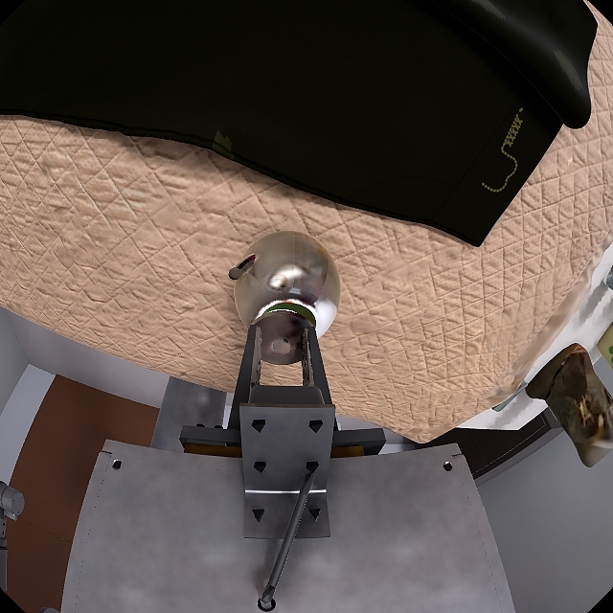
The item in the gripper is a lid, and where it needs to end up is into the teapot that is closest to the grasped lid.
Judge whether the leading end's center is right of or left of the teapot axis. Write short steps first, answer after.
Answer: Leading end at [282, 330], teapot at [287, 325]
Gap along the axis ≈ 5.7 mm
Pushed straight in, it lands at [282, 324]
Its miss has a component of 5.7 px left
Scale that way ≈ 1.44 px/mm
Offset = 5.7 / 1.44 = 4.0 mm
Final answer: left
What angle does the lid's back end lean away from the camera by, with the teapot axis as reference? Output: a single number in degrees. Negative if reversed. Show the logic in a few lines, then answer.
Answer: If it were straight, the lid would be seen about 43° from end-on
It's seen about 40° from end-on
Its back end leans 43 - 40 = 3° towards the camera, so its leading end points away from the camera
Final answer: -3
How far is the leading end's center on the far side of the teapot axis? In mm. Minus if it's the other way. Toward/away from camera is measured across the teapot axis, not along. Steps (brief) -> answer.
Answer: Leading end at [282, 330], teapot at [287, 325]
Gap along the axis ≈ 5.7 mm
Pushed straight in, it lands at [282, 324]
Its miss has a component of 0.1 px towards the camera
Scale that way ≈ 1.07 px/mm
Offset = 0.1 / 1.07 = 0.1 mm
Final answer: -0.1
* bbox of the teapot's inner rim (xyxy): [259, 302, 316, 344]
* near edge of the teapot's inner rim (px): [288, 302]
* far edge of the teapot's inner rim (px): [287, 344]
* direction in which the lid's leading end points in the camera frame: [-0.06, -0.57, 0.82]
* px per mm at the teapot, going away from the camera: 1.1
